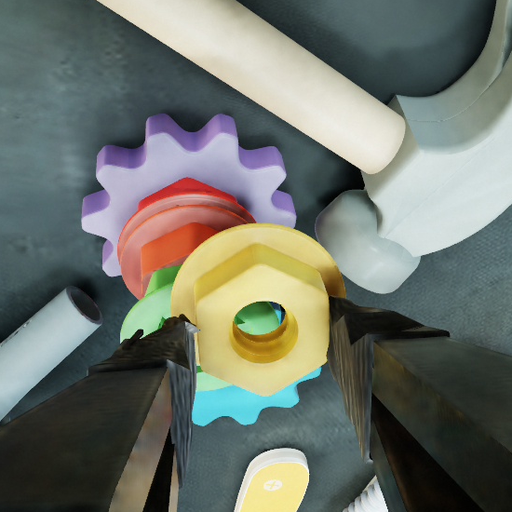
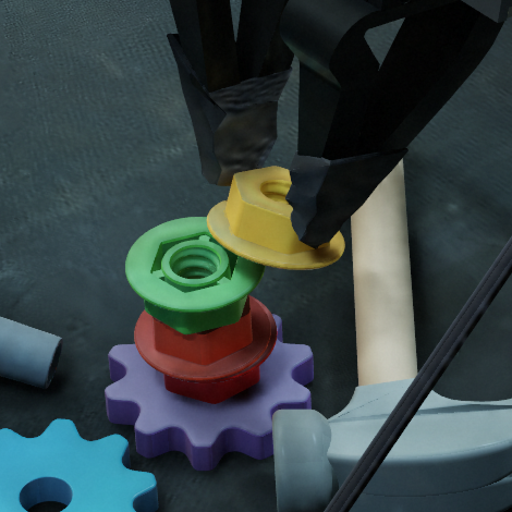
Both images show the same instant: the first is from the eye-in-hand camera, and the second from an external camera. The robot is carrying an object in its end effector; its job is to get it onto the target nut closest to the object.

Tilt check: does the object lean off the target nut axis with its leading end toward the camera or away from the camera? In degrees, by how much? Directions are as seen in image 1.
away, 19°
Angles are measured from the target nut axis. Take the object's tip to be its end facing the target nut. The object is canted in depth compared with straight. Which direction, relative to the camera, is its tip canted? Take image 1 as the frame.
Away from the camera
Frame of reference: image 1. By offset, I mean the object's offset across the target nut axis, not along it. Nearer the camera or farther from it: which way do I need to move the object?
Farther from it.
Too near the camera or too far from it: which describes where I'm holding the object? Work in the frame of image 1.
Too near the camera.
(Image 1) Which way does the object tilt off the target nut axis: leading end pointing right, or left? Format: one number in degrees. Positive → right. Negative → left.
1
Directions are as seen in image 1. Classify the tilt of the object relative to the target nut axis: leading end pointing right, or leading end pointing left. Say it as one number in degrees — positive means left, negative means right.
-1
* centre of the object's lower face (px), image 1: (258,304)
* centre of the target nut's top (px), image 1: (201,341)
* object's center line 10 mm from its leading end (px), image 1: (262,327)
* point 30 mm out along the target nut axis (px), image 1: (211,457)
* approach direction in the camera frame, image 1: [-0.10, -0.66, 0.74]
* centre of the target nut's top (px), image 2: (195,260)
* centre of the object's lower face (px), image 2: (275,236)
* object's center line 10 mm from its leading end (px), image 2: (283,200)
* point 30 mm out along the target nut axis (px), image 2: (188,166)
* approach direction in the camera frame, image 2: [0.04, 0.76, 0.65]
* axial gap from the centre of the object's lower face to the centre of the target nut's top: 0.0066 m
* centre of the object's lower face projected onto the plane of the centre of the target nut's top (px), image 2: (275,256)
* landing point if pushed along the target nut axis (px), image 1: (254,281)
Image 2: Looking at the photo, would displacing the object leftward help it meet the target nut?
Yes
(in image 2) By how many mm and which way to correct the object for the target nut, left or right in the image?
19.9 mm left
